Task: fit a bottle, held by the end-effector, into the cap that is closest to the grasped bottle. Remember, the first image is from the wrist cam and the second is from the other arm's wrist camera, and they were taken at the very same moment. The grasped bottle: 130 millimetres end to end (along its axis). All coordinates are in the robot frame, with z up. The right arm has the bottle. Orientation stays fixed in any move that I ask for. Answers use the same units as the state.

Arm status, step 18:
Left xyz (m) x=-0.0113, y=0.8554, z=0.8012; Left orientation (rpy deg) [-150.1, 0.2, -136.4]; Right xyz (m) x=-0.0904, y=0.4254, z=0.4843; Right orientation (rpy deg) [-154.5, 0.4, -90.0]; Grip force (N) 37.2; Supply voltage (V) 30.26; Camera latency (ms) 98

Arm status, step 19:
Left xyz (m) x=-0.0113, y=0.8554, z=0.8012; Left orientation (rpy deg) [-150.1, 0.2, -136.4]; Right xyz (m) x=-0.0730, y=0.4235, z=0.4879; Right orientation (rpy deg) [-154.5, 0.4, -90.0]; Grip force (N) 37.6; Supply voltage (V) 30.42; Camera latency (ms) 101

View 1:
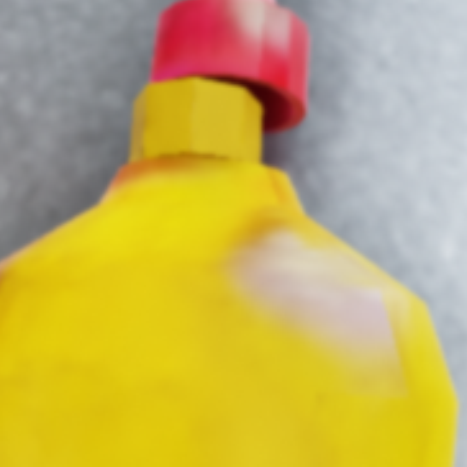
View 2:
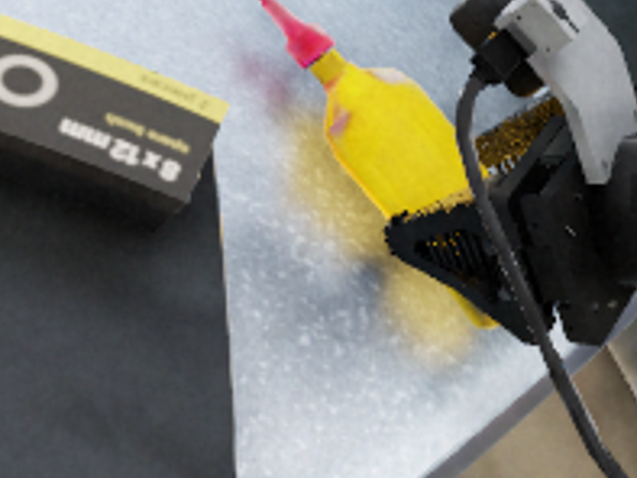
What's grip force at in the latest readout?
37.6 N

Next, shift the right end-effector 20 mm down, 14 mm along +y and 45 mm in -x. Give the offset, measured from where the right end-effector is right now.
x=-0.0450, y=0.0140, z=-0.0200
